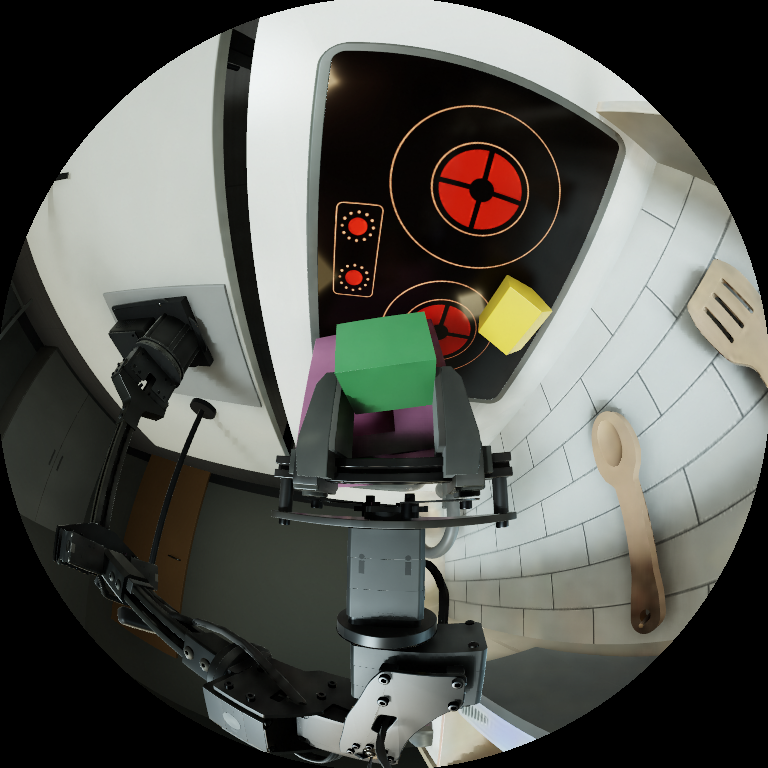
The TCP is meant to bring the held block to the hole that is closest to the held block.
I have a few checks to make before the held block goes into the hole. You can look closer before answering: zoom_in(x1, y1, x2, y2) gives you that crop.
zoom_in(330, 250, 650, 570)
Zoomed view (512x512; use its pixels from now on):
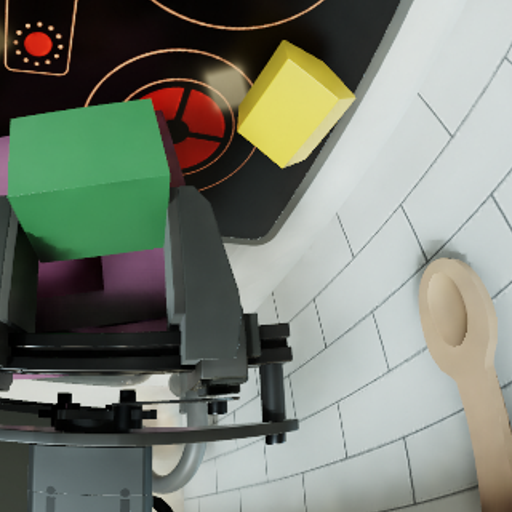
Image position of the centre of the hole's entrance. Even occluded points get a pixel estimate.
[40, 260]
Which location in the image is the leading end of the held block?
[98, 219]
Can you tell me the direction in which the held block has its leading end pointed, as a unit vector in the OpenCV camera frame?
[0.13, 0.52, 0.84]
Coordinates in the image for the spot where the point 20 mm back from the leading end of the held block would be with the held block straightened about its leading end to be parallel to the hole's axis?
[88, 173]
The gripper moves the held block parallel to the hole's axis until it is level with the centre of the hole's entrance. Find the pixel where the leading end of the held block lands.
[105, 248]
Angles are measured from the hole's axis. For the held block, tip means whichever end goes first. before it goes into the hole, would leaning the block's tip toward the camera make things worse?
no
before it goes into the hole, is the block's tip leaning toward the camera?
no
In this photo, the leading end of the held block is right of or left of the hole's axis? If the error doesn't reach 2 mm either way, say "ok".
Right
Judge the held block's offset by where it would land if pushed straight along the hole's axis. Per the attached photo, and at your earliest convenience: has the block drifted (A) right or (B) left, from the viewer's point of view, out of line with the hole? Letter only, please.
A
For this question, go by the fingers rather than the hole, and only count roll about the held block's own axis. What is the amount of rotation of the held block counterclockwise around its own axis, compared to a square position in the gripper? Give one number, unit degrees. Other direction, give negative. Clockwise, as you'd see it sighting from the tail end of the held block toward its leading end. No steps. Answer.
6
